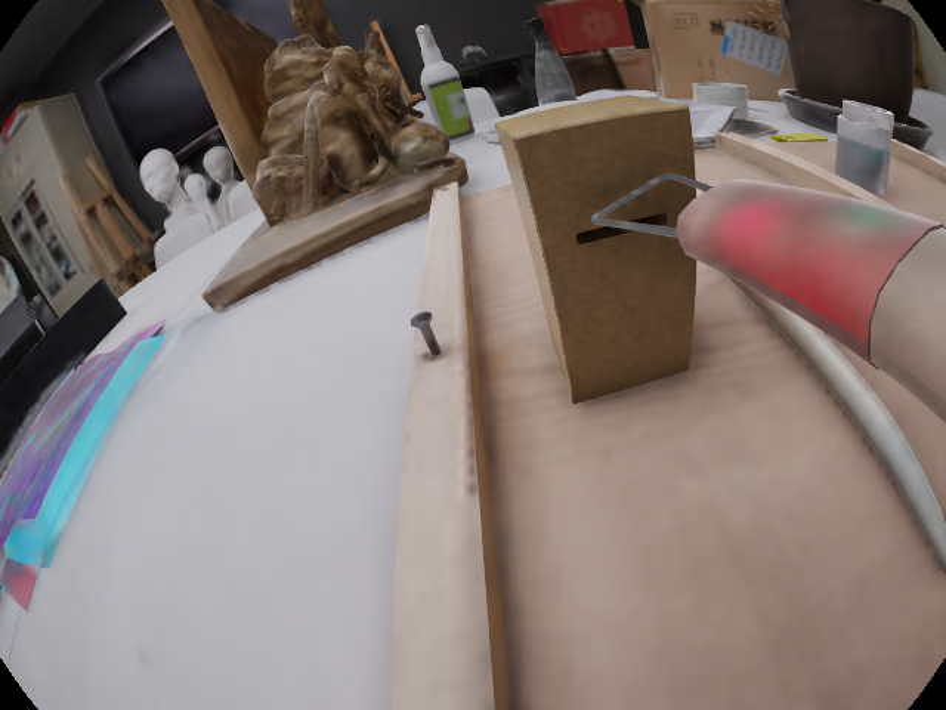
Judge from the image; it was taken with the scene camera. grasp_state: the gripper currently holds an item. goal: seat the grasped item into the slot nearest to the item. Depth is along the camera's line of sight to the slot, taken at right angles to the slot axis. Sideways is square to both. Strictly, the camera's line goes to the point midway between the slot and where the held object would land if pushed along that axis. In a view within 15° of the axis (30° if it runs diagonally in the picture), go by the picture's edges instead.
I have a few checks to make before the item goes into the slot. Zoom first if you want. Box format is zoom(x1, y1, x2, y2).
zoom(480, 0, 860, 380)
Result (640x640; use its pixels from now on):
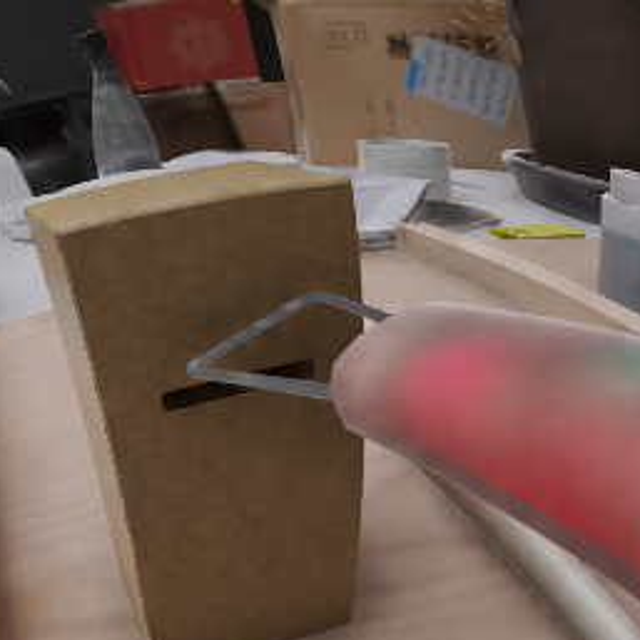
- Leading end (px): (249, 330)
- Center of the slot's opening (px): (241, 384)
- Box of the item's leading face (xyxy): [183, 291, 311, 372]
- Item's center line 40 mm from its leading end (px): (435, 377)
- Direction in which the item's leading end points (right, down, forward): [0.01, -0.45, 0.89]
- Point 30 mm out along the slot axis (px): (347, 496)
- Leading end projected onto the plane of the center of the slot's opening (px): (241, 324)
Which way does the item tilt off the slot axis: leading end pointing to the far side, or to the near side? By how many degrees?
Far side, 10°
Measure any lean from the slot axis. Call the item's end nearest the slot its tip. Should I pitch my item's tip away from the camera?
No.
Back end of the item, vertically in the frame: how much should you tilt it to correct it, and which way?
9°, down
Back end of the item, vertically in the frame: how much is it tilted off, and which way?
9°, up
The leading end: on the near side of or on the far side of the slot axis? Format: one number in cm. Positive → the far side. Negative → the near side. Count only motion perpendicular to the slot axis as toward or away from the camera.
-0.58
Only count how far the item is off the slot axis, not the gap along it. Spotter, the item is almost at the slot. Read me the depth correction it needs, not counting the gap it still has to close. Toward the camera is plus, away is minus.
-5.8 mm
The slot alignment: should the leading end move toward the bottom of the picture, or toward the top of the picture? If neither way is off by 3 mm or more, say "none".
Down
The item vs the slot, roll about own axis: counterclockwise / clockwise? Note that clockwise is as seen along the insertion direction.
Counterclockwise
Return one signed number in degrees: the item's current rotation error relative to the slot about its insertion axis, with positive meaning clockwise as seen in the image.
-17
